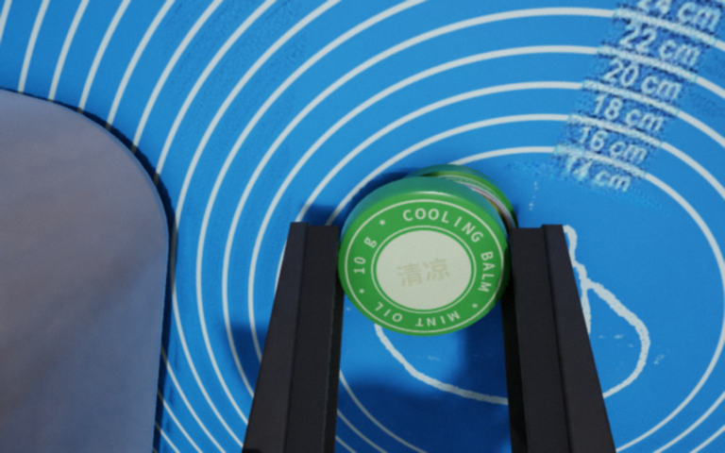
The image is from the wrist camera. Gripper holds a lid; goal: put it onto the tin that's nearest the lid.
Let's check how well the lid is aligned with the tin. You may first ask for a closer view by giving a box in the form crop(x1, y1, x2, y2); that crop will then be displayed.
crop(250, 103, 600, 453)
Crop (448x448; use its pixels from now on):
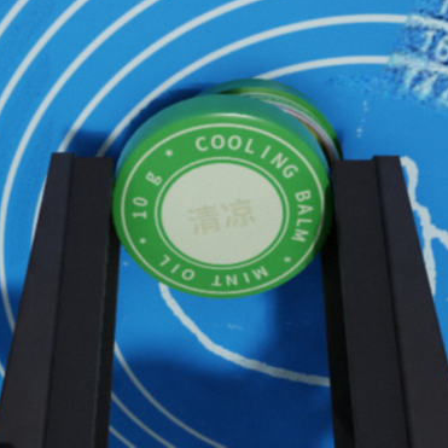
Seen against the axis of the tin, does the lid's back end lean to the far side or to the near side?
Far side
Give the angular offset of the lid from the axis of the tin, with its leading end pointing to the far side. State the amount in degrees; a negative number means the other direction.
-4
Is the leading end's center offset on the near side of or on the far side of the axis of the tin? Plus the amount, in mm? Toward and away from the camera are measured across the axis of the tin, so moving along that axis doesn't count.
Near side, 4 mm
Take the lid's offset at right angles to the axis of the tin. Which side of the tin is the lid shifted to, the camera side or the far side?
The camera side, 4 mm.
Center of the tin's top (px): (251, 185)
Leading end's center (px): (220, 193)
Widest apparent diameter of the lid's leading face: 216 px
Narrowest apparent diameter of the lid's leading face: 183 px
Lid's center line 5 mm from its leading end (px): (220, 205)
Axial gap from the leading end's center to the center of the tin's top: 11 mm
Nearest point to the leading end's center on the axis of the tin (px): (253, 208)
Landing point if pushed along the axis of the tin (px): (220, 171)
